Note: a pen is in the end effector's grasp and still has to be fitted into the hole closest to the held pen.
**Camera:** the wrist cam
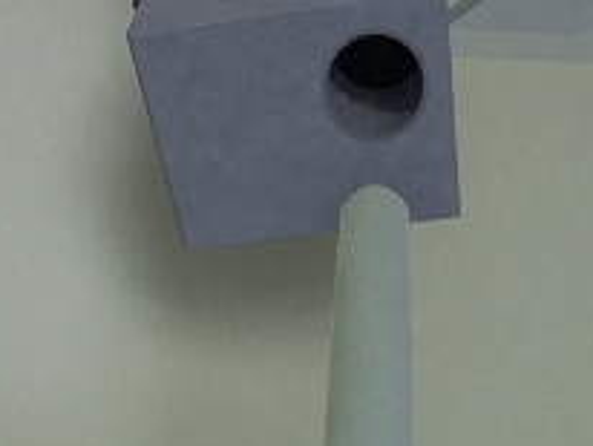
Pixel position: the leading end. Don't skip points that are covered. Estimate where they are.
(375, 207)

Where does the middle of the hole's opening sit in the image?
(374, 87)

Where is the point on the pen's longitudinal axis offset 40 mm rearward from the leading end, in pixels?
(368, 421)

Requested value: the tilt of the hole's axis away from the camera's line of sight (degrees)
22°

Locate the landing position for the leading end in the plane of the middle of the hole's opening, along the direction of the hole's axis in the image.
(378, 124)

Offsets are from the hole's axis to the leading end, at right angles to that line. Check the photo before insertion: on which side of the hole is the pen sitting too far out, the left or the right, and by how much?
The right, 0.8 mm

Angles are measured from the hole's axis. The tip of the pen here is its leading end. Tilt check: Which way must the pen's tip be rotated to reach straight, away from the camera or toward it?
The tip must be rotated 13° away from the camera.

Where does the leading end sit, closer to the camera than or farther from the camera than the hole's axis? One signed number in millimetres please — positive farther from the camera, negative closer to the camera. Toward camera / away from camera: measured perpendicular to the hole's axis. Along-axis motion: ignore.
5.7

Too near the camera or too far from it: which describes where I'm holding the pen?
Too far from it.
